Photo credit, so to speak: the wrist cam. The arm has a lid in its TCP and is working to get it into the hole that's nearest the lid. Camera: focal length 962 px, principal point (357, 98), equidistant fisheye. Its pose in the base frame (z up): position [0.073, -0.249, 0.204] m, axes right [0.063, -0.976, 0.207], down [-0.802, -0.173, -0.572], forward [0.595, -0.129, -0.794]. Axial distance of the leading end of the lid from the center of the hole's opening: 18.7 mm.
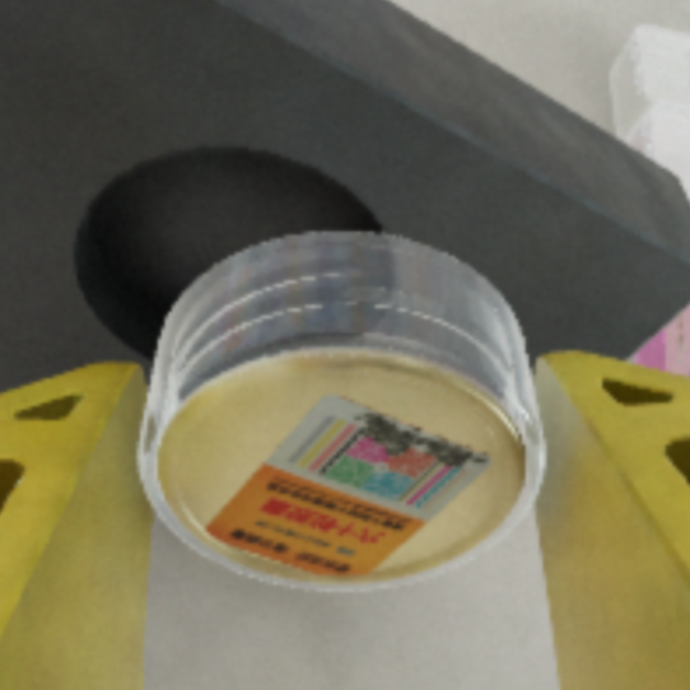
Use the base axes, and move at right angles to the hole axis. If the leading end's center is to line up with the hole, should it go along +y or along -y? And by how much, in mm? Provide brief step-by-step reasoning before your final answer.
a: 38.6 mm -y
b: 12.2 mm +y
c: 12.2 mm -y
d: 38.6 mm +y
Move right ≈ -12.9 mm, along [0.05, -0.99, 0.12]
Move farther from the camera ≈ 4.4 mm, along [-0.36, -0.13, -0.92]
y: -12.9 × -0.99 + 4.4 × -0.13 = 12.2 mm
So: b
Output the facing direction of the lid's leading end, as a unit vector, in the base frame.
[0.90, -0.02, -0.43]
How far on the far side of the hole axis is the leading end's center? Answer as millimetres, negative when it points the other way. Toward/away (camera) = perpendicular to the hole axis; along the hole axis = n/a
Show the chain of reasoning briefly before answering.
Leading end at (341, 377), hole at (232, 278)
Gap along the axis ≈ 18.7 mm
Pushed straight in, it lands at (340, 259)
Its miss has a component of 26.3 px closer to the camera
Scale that way ≈ 6.04 px/mm
Offset = 26.3 / 6.04 = 4.4 mm
So: -4.4
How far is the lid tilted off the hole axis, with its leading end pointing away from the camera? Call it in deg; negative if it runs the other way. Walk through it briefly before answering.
If it were straight, the lid would be seen about 49° from end-on
It's seen about 45° from end-on
Its back end leans 49 - 45 = 4° closer to the camera, so its leading end points farther from the camera
So: 4
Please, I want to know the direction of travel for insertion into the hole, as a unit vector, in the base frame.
[0.93, 0.00, -0.36]
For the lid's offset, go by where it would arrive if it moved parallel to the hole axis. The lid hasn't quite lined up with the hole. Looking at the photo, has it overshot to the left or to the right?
It has overshot to the right.
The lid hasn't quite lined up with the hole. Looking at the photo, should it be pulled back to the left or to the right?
It should be pulled back to the left.
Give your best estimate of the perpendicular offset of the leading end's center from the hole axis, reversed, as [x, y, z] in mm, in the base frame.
[-2.2, 12.3, -5.5]
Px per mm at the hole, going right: 8.2
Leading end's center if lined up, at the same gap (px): (219, 395)
